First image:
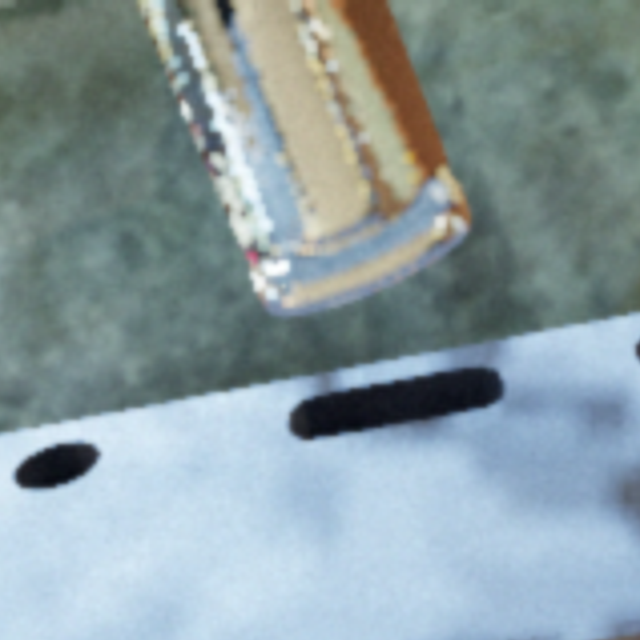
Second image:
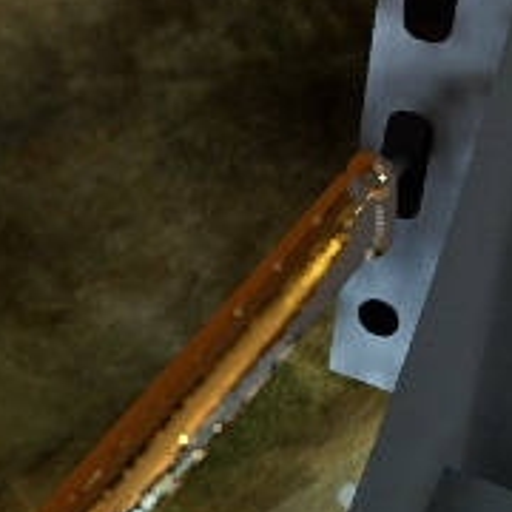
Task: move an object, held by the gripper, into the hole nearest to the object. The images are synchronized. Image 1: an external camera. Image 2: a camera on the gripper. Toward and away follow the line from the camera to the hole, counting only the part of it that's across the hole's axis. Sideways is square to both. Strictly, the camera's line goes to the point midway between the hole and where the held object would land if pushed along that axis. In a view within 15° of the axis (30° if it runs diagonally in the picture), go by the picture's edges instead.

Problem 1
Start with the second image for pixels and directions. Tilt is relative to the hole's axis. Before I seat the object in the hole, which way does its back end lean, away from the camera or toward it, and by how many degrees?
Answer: Away from the camera, by 14 degrees.
